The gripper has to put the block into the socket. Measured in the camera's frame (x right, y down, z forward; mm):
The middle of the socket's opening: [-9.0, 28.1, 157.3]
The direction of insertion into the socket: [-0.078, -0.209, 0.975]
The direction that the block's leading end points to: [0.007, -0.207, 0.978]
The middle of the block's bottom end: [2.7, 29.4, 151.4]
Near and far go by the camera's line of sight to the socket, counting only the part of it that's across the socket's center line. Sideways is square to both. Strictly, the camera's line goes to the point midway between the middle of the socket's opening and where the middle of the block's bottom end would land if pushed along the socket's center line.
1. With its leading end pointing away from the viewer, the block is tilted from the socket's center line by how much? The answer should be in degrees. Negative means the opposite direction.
0.8
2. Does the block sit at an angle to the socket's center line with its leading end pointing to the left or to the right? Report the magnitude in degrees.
4.8° right
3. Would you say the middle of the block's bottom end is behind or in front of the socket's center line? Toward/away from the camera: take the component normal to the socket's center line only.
behind
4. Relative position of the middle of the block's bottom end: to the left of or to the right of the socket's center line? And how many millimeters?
11 mm right
